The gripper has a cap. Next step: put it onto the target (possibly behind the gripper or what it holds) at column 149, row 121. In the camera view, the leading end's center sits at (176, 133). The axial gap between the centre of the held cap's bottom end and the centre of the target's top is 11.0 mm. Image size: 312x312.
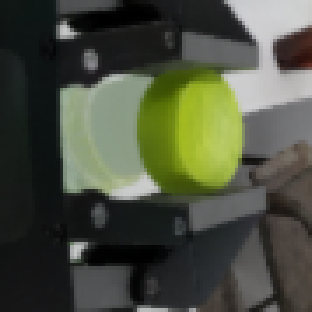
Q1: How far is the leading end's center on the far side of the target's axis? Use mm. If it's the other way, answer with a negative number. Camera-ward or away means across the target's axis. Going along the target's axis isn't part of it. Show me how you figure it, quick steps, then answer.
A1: Leading end at (176, 133), target at (149, 121)
Gap along the axis ≈ 11.0 mm
Pushed straight on, it lands at (141, 142)
Its miss has a component of 11.5 px closer to the camera
Scale that way ≈ 2.09 px/mm
Offset = 11.5 / 2.09 = 5.5 mm
Answer: -5.5
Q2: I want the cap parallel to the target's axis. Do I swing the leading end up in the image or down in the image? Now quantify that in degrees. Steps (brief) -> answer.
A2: Leading end at (176, 133)
10 mm back along its center line: (208, 130)
If it were straight, that would be at (210, 124)
The difference has a component of 4.9 px down in the image
At about 4.16 px/mm, that's 4.9 / 4.16 = 1.2 mm
Its tail end leans asin(1.2 / 10) = 7° that way, so its leading end points up in the image
Answer: down, 7°
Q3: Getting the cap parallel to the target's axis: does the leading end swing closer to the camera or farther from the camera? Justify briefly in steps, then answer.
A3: Leading end at (176, 133)
10 mm back along its center line: (208, 130)
If it were straight, that would be at (210, 124)
The difference has a component of 2.5 px closer to the camera
At about 1.93 px/mm, that's 2.5 / 1.93 = 1.3 mm
Its tail end leans asin(1.3 / 10) = 7° that way, so its leading end points farther from the camera
Answer: closer
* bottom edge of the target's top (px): (160, 170)
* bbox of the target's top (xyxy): [119, 72, 175, 170]
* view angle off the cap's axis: 52°
